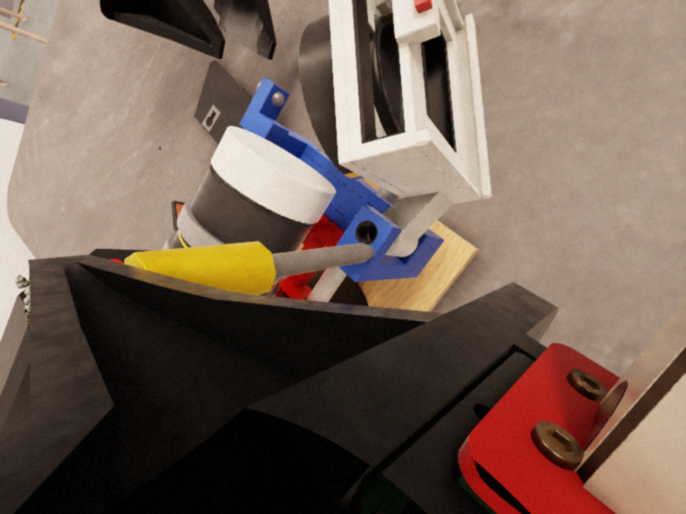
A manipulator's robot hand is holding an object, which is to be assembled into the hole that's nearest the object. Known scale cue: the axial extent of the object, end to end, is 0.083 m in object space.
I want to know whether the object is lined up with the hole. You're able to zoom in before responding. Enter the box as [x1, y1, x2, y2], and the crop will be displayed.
[320, 190, 420, 290]
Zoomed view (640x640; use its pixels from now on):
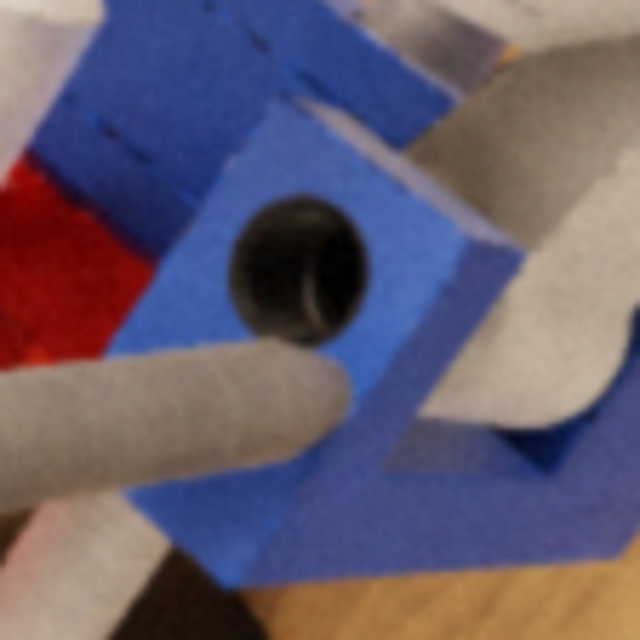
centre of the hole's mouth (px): [298, 273]
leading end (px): [326, 391]
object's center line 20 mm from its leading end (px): [97, 426]
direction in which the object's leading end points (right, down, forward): [0.66, -0.10, 0.75]
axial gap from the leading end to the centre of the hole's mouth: 1.5 mm
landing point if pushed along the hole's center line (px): [338, 392]
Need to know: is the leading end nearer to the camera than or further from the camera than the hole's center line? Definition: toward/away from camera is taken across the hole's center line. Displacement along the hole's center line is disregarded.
nearer
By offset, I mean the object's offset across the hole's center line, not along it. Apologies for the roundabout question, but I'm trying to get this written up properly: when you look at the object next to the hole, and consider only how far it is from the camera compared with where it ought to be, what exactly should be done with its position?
Move it farther from the camera
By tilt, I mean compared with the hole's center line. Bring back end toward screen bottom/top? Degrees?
Toward screen top, 8°
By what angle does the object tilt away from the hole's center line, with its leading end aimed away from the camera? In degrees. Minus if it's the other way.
-11
